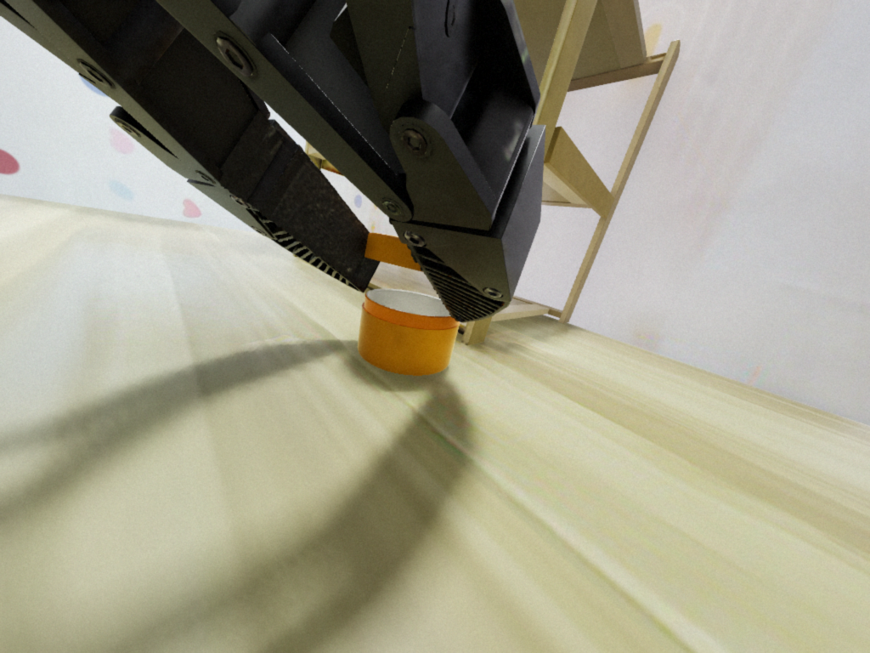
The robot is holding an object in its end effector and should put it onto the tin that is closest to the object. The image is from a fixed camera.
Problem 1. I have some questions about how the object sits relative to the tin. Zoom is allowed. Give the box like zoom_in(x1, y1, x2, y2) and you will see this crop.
zoom_in(320, 210, 520, 410)
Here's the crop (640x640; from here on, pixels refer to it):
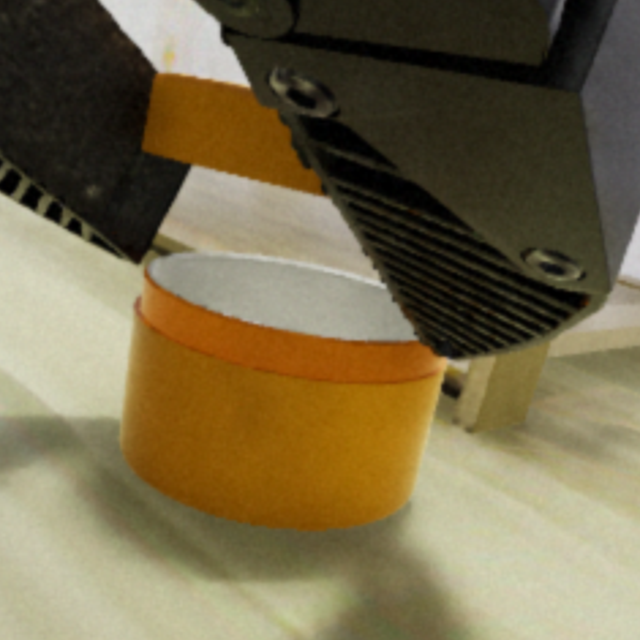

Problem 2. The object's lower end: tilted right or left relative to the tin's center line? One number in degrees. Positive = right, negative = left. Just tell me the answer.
-2.1

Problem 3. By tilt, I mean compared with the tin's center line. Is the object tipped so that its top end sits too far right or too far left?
right

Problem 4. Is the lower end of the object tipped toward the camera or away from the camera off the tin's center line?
Toward

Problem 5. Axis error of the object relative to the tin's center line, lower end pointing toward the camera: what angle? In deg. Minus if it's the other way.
5.3
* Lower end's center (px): [312, 190]
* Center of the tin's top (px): [301, 291]
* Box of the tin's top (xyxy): [144, 250, 450, 342]
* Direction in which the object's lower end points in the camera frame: [-0.23, 0.95, 0.21]
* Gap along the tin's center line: 16.5 mm
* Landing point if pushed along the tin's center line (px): [293, 292]
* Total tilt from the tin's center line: 5.7°
